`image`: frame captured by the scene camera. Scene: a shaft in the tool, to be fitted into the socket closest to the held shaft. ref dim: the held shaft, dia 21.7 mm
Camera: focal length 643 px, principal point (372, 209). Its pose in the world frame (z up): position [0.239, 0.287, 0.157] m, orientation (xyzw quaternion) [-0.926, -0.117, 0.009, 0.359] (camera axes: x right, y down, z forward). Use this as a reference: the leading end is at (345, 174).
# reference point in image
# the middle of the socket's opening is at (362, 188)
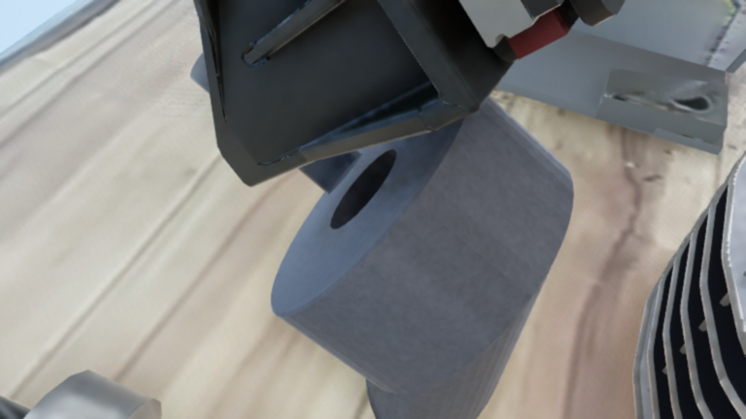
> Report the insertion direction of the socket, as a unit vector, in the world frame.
[0.83, -0.09, -0.55]
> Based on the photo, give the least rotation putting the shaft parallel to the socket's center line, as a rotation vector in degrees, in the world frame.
[7, 10, 9]
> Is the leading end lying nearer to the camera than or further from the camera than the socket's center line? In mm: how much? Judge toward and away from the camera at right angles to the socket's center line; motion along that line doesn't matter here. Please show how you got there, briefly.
Leading end at (345, 174), socket at (362, 188)
Gap along the axis ≈ 4.5 mm
Pushed straight in, it lands at (359, 185)
Its miss has a component of 5.0 px further from the camera
Scale that way ≈ 0.97 px/mm
Offset = 5.0 / 0.97 = 5.2 mm
So: 5.2 mm further
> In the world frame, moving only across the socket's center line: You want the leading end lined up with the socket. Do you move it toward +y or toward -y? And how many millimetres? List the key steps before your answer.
Move toward the bottom of the picture ≈ 0.1 mm, along [-0.45, -0.69, -0.57]
Move further from the camera ≈ -5.1 mm, along [-0.33, 0.72, -0.61]
y: 0.1 × -0.69 + -5.1 × 0.72 = -3.7 mm
So: 3.7 mm -y
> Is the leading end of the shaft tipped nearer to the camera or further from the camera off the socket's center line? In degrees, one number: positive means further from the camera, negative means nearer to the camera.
-16
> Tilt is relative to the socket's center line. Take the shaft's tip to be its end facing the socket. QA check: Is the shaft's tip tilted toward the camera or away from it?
The tip is tilted 16° toward the camera.
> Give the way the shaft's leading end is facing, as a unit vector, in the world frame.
[0.89, -0.28, -0.37]
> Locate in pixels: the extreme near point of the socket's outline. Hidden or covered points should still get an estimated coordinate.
(372, 197)
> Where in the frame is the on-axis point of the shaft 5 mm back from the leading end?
(329, 160)
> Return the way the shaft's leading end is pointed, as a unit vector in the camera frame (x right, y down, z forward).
[0.77, 0.64, 0.00]
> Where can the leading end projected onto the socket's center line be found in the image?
(348, 177)
